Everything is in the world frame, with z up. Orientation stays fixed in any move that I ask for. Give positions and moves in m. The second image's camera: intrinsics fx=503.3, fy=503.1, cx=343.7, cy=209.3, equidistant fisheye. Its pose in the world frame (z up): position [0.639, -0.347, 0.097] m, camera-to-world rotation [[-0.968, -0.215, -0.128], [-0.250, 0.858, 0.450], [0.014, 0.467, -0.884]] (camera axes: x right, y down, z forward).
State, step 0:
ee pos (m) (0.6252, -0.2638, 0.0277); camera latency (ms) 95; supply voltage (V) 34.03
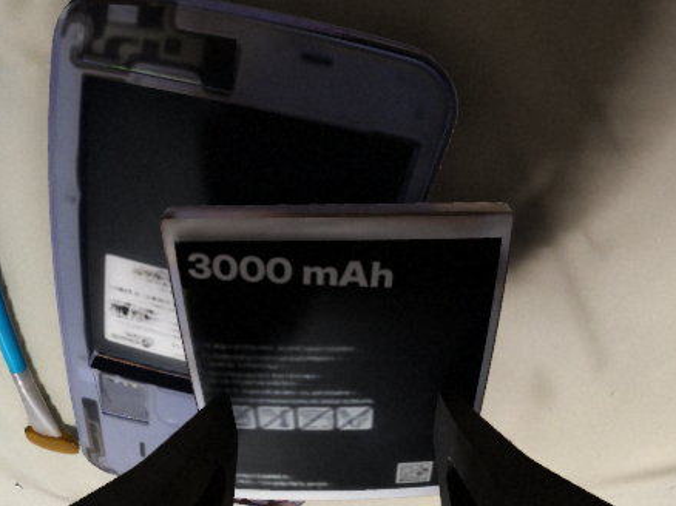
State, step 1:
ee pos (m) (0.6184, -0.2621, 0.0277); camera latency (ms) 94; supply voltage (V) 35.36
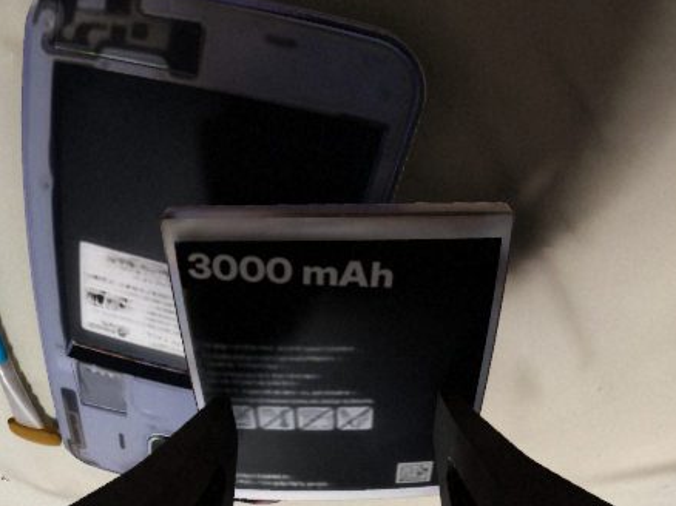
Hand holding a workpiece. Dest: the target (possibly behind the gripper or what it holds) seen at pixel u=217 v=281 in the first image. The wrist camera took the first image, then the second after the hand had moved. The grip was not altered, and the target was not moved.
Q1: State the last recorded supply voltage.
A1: 35.36 V

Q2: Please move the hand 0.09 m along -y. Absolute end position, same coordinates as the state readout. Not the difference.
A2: (0.6184, -0.3521, 0.0277)

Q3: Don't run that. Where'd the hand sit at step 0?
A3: (0.6252, -0.2638, 0.0277)
